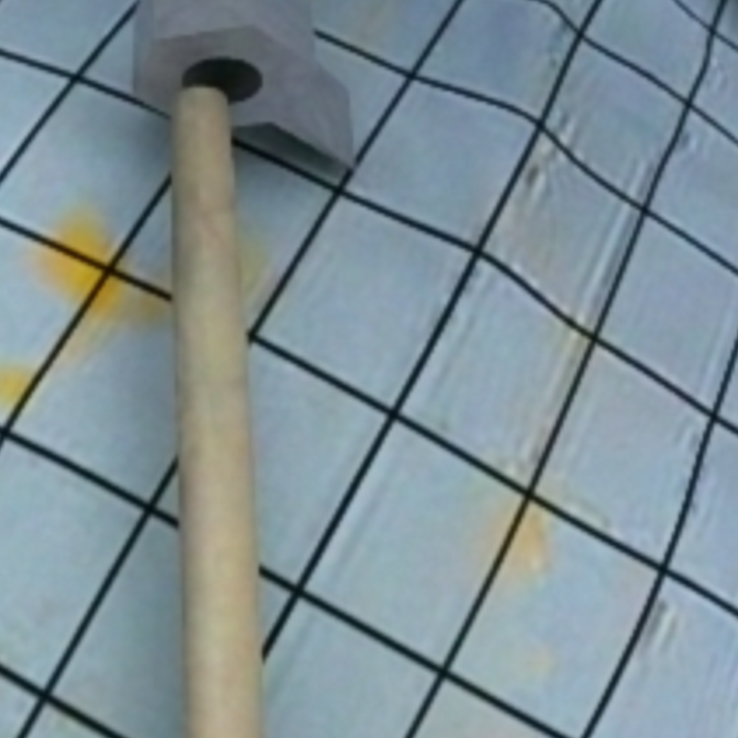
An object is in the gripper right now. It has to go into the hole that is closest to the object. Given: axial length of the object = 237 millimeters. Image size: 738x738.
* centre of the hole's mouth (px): (222, 82)
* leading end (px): (199, 98)
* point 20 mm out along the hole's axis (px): (223, 152)
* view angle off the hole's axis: 50 degrees
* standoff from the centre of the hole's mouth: 3.7 mm
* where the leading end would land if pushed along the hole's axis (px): (199, 86)
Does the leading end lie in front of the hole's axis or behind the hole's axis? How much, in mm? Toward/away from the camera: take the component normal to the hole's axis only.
behind, 1.4 mm
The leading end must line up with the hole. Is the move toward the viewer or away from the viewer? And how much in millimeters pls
toward, 1.4 mm
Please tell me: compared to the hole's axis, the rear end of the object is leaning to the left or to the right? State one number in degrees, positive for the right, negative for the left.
1
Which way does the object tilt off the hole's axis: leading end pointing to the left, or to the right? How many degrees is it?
left, 1 degree
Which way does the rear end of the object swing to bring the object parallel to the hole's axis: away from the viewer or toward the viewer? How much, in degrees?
toward, 1 degree
